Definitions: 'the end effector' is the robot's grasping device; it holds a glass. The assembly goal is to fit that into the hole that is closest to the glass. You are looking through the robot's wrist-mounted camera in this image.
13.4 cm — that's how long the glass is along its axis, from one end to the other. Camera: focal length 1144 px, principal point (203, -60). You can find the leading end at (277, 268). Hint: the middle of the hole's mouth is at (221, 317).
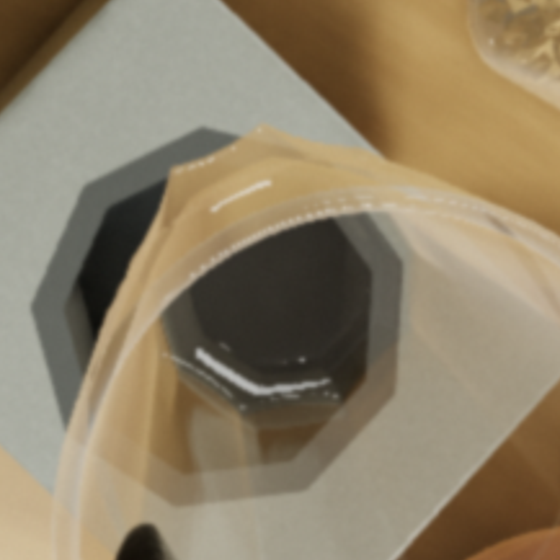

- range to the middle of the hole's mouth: 29.2 cm
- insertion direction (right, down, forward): [-0.04, 0.04, 1.00]
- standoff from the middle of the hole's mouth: 2.0 mm
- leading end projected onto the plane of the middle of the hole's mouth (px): (276, 266)
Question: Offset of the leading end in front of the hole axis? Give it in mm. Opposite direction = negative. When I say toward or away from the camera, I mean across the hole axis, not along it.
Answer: 7.9
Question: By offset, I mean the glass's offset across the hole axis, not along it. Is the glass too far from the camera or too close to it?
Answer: Too close to the camera, by 7.9 mm.
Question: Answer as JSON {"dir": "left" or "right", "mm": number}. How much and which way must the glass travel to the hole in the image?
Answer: {"dir": "left", "mm": 16.3}
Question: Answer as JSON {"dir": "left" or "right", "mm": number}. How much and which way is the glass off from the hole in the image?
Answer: {"dir": "right", "mm": 16.3}
